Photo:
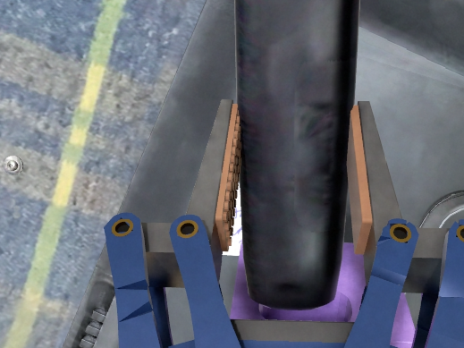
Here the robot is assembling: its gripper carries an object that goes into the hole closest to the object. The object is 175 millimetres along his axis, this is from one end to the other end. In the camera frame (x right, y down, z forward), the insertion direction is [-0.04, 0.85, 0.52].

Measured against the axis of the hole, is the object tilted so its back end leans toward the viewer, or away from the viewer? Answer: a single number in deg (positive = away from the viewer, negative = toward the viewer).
+4.6
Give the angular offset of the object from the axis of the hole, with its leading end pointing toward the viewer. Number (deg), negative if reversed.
+4.6
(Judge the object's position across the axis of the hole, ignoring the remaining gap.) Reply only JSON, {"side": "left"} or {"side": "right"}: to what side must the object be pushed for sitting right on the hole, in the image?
{"side": "right"}
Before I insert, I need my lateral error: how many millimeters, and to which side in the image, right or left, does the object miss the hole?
7.0 mm, left
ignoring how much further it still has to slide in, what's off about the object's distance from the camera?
it's too close
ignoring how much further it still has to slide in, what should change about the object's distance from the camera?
make it farther
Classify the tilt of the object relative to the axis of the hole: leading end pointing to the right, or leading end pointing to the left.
right
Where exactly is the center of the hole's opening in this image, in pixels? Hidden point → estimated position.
[305, 305]
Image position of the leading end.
[291, 297]
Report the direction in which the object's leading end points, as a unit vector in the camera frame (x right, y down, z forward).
[0.00, 0.90, 0.45]
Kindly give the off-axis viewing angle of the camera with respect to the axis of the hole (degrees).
42.3°
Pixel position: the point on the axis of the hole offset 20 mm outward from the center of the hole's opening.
[308, 276]
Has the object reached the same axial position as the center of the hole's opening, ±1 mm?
no
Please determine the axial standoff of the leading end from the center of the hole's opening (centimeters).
0.74 cm
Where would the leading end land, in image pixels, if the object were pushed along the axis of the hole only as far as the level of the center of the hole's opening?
[291, 308]
